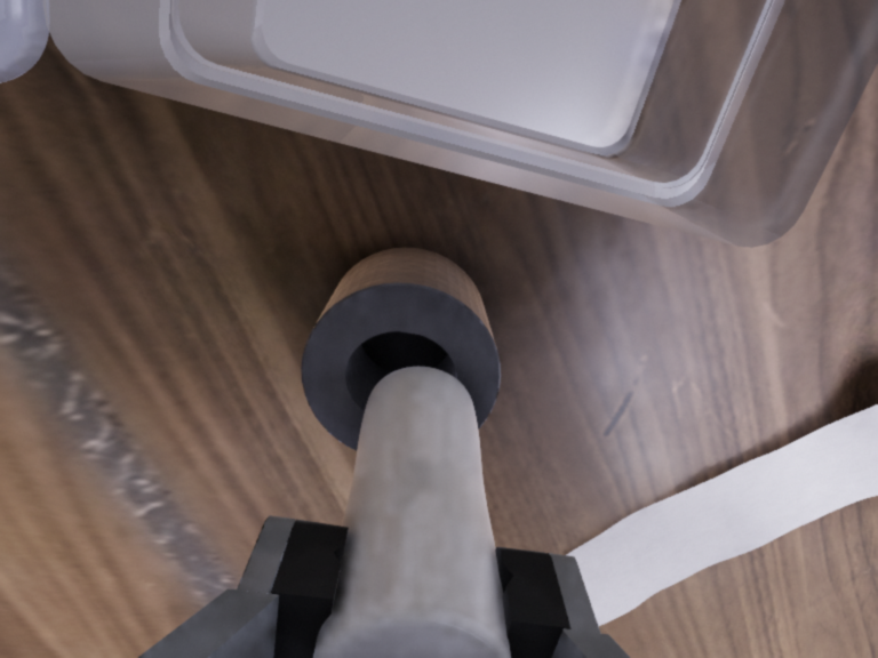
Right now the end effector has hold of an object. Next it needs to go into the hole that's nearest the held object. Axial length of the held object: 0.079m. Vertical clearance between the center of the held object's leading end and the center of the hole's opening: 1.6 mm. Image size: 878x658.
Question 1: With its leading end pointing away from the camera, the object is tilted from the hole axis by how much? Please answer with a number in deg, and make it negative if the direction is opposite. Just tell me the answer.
-1
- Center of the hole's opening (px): (401, 379)
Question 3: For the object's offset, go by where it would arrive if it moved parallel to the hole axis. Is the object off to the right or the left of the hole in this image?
The right
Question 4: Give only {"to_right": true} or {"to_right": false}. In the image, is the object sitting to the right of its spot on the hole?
{"to_right": true}
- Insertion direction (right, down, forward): [-0.02, -0.37, 0.93]
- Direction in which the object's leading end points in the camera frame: [-0.02, -0.39, 0.92]
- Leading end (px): (420, 408)
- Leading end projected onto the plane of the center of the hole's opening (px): (420, 405)
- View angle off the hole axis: 27°
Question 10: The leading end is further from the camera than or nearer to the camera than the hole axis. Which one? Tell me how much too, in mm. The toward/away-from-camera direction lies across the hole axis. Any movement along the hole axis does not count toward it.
Further, 8.2 mm
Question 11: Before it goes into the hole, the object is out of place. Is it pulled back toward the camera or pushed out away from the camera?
Pushed out
